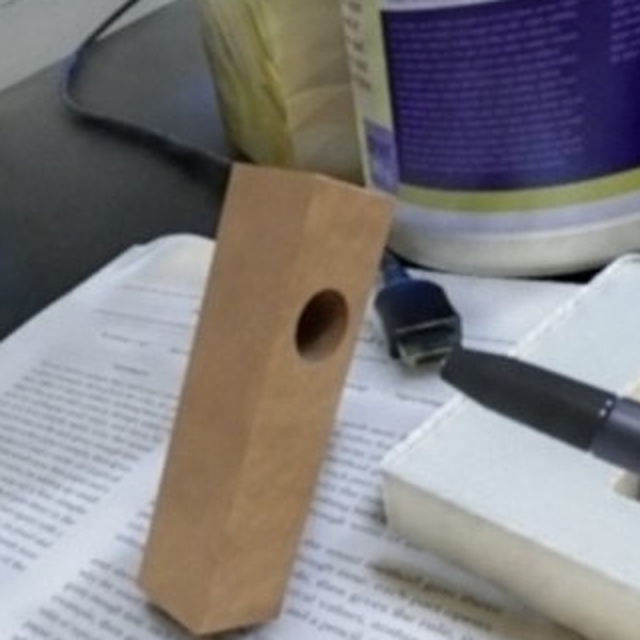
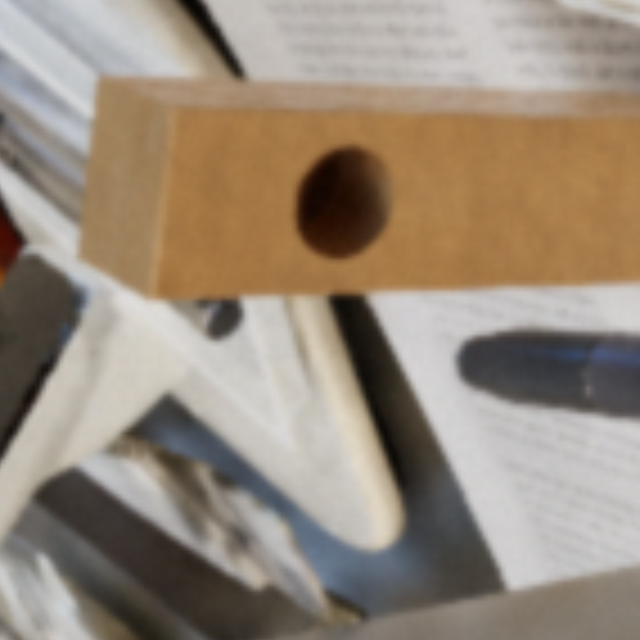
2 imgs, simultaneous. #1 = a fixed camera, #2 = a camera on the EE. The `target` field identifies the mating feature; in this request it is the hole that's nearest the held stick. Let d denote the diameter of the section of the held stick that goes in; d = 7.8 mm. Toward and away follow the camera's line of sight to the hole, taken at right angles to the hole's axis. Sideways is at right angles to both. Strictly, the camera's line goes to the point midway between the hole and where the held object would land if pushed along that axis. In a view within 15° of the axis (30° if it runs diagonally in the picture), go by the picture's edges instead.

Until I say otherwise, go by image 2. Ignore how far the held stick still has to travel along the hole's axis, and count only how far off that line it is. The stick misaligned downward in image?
Yes
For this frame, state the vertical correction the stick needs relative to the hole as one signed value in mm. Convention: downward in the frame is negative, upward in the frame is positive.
+10 mm
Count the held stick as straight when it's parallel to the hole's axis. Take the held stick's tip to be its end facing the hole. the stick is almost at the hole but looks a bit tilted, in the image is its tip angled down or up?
its tip is angled down.
